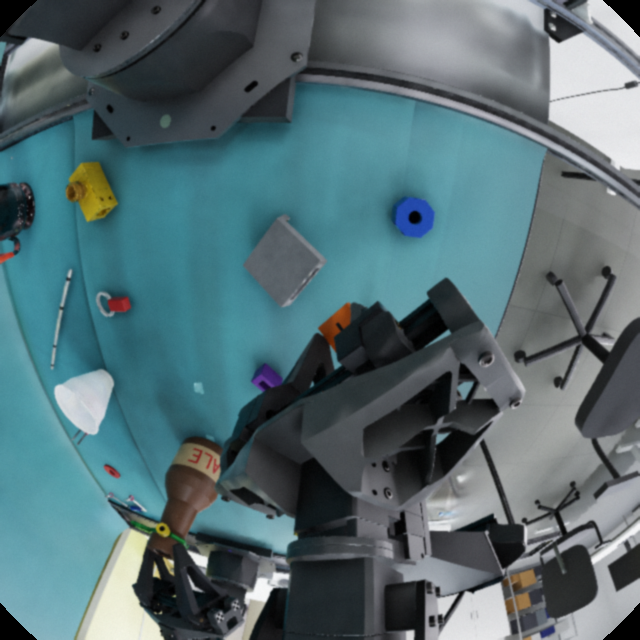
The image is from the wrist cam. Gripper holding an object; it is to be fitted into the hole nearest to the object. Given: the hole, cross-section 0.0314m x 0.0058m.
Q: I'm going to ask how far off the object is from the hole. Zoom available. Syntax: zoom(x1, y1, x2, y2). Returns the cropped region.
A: zoom(270, 260, 370, 360)
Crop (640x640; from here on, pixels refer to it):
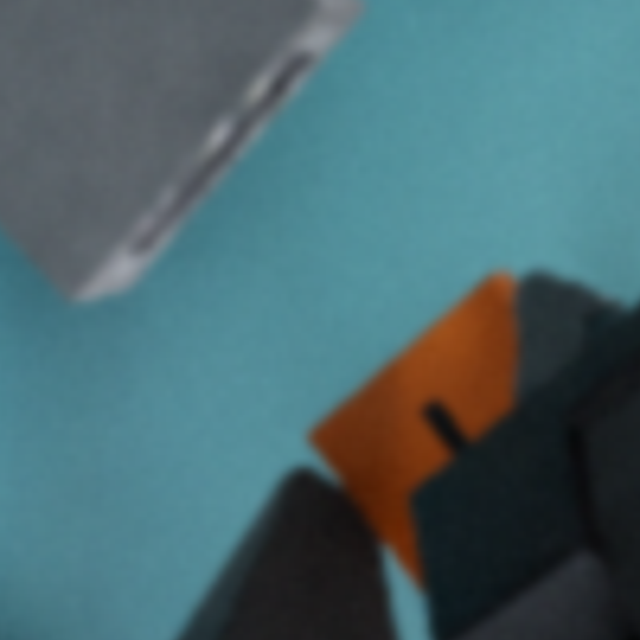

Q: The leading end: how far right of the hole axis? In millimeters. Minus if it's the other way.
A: -1

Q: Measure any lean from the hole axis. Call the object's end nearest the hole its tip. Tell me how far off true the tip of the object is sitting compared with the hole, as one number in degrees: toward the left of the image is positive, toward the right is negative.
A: -7°

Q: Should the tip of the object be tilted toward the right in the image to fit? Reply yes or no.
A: no

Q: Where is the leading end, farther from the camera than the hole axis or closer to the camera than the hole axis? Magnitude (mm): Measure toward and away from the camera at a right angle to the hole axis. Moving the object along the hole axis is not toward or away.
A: Unclear from this view: somewhere between 2 mm closer and 9 mm farther. I'd look again from closer, or from another side.

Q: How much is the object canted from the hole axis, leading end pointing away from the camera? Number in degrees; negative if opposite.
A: 0

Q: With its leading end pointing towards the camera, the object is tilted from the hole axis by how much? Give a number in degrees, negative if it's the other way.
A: 0

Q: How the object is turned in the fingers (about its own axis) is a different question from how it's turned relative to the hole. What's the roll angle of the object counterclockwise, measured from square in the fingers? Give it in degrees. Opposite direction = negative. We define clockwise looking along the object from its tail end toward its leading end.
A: 6
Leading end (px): (402, 354)
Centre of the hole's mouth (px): (220, 155)
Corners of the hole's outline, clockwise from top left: (297, 52), (317, 52), (148, 252), (125, 257)
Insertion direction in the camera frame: [-0.68, -0.72, 0.16]
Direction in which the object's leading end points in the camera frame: [-0.59, -0.79, 0.14]
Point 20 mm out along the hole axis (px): (342, 282)
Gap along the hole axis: 30 mm
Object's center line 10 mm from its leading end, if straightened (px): (466, 420)
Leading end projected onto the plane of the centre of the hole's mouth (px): (216, 160)
